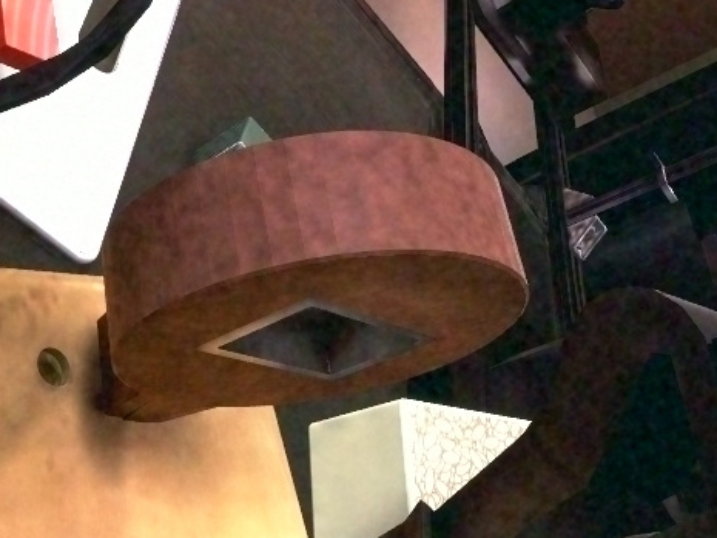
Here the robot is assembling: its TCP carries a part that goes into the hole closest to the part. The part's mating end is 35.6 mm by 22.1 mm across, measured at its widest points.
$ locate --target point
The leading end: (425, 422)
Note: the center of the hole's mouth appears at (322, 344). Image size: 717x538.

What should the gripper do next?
Tilt the part's tail end 7° right, pivoting on its leading end. Twist it 10° clockwise, as seen from its tail end. Move the part 16 mm left and 13 mm away from the camera. Then guide it straight in.
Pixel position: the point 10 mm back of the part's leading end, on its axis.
(430, 480)
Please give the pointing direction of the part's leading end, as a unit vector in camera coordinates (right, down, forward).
[-0.04, -0.93, 0.36]
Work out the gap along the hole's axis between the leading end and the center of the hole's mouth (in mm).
22 mm
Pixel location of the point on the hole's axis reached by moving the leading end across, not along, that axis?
(342, 454)
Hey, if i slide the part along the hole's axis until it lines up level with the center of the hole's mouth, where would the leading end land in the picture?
(399, 305)
